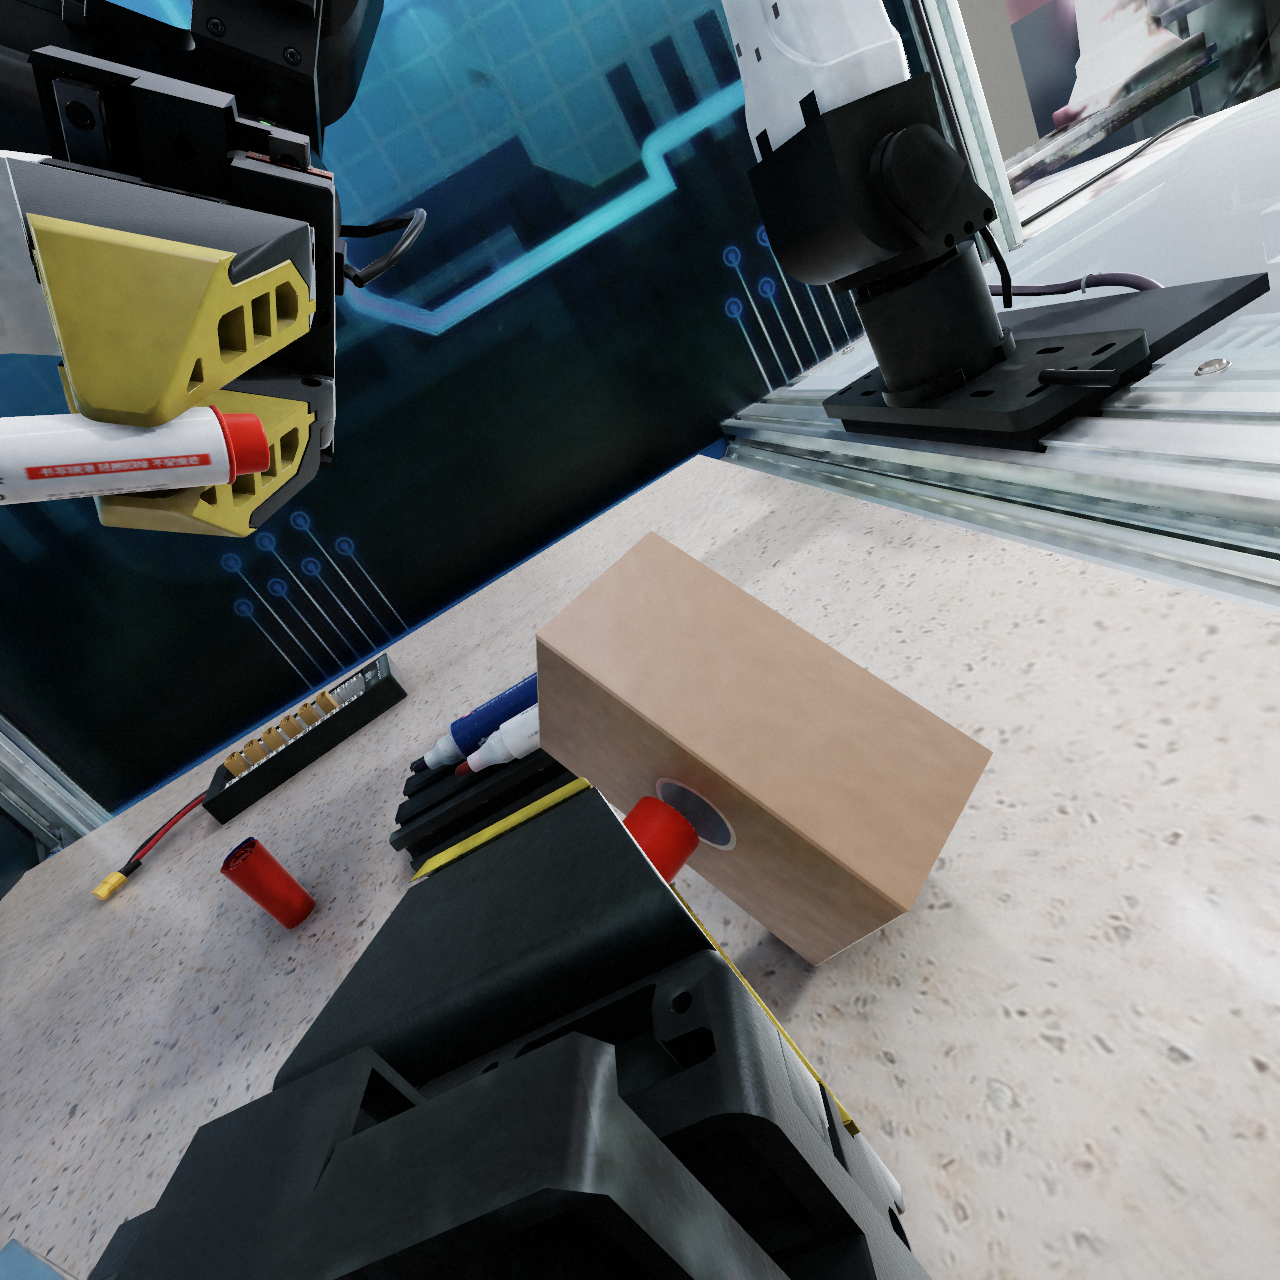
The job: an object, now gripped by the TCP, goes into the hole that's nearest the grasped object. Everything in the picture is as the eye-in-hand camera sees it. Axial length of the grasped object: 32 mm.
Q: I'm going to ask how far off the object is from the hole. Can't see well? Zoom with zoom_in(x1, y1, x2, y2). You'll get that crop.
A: zoom_in(580, 710, 760, 890)
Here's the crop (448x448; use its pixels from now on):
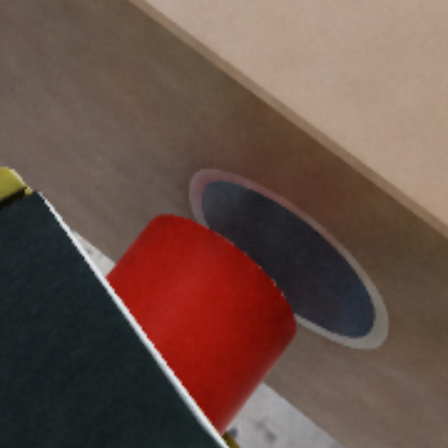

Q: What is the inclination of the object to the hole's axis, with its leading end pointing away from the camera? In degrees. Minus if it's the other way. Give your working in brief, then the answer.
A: If it were straight, the object would be seen about 70° from end-on
It's seen about 69° from end-on
Its back end leans 70 - 69 = 1° closer to the camera, so its leading end points farther from the camera
So: 1

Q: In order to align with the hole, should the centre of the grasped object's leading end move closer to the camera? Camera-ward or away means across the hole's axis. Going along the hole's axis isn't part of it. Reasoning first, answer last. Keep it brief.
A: Leading end at (222, 277), hole at (286, 260)
Gap along the axis ≈ 3.8 mm
Pushed straight in, it lands at (248, 244)
Its miss has a component of 12.2 px farther from the camera
Scale that way ≈ 4.4 px/mm
Offset = 12.2 / 4.4 = 2.8 mm
So: Yes

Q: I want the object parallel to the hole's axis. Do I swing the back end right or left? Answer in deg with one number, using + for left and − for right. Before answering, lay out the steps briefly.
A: Leading end at (222, 277)
10 mm back along its center line: (152, 368)
If it were straight, that would be at (150, 367)
The difference has a component of 1.8 px right
At about 12.33 px/mm, that's 1.8 / 12.33 = 0.1 mm
Its back end leans asin(0.1 / 10) = 1° that way, so its leading end points left
So: 1

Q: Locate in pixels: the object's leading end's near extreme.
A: (243, 250)

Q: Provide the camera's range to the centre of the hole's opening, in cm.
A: 15.6 cm

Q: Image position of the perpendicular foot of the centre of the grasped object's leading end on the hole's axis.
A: (259, 293)
